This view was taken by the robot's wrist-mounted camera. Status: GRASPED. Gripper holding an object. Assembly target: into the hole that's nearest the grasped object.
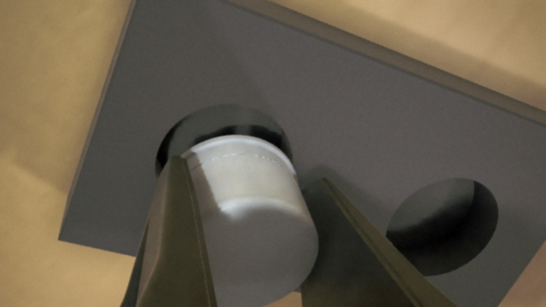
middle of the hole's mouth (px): [225, 167]
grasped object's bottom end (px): [230, 192]
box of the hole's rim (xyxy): [155, 103, 292, 224]
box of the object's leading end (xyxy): [161, 134, 296, 243]
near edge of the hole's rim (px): [211, 105]
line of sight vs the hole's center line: 30.0°
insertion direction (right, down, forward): [-0.18, -0.47, 0.87]
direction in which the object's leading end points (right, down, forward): [-0.19, -0.54, 0.82]
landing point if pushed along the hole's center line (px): [227, 179]
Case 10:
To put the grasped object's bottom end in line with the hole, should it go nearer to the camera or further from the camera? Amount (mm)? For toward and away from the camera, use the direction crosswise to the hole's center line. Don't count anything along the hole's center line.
nearer, 3.4 mm
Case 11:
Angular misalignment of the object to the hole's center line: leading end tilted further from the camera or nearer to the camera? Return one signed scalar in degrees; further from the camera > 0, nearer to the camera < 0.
-5.0
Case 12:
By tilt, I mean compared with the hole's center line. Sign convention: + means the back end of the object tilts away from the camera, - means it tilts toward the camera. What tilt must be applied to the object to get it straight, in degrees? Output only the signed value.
-5.0
